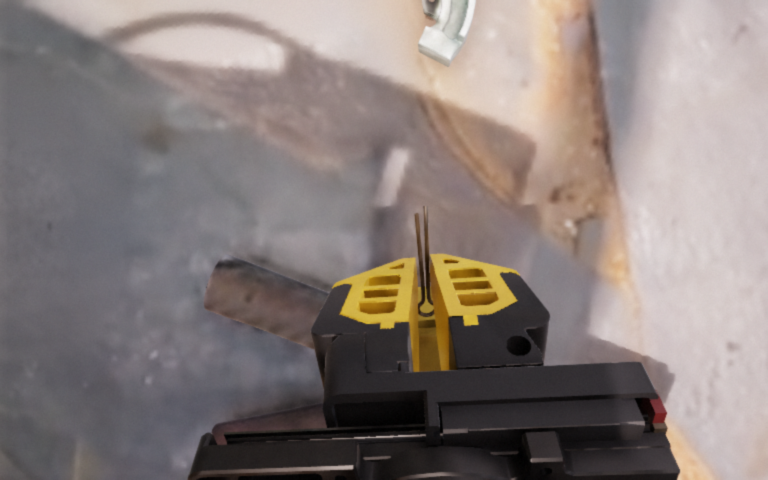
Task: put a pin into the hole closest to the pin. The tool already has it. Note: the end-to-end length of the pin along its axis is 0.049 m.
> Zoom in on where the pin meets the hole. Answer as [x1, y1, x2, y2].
[350, 240, 480, 370]
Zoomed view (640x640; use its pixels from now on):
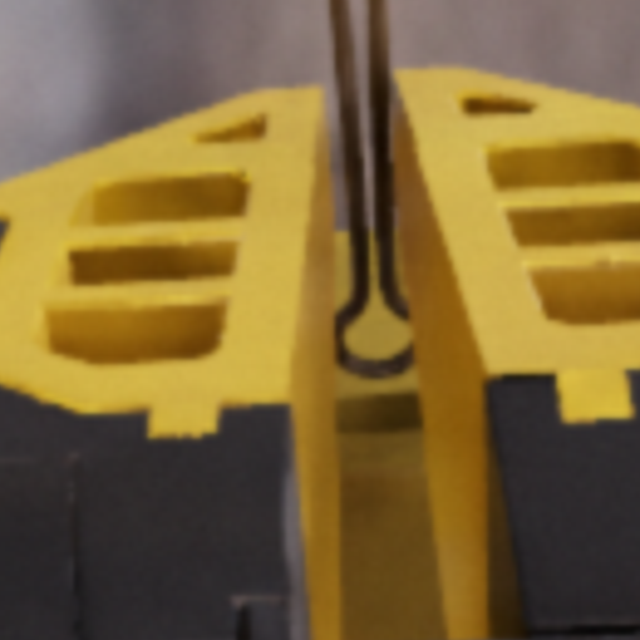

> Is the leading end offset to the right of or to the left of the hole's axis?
left

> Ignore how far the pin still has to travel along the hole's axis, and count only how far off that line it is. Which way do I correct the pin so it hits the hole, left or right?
right

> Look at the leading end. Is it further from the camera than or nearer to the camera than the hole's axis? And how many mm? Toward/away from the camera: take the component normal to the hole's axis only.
0 mm

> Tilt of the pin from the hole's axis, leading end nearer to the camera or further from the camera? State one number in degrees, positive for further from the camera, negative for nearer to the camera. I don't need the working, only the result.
9

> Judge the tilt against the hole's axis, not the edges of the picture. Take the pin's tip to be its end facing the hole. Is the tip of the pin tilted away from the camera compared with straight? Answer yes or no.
yes

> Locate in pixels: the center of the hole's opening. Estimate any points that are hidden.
(404, 411)

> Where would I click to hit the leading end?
(380, 376)

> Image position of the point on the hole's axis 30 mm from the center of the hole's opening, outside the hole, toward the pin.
(385, 69)

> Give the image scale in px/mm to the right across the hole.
12.7

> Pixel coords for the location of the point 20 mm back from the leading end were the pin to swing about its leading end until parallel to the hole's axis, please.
(367, 151)

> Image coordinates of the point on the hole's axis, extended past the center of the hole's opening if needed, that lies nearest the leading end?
(402, 378)

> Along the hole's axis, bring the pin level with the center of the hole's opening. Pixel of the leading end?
(382, 409)
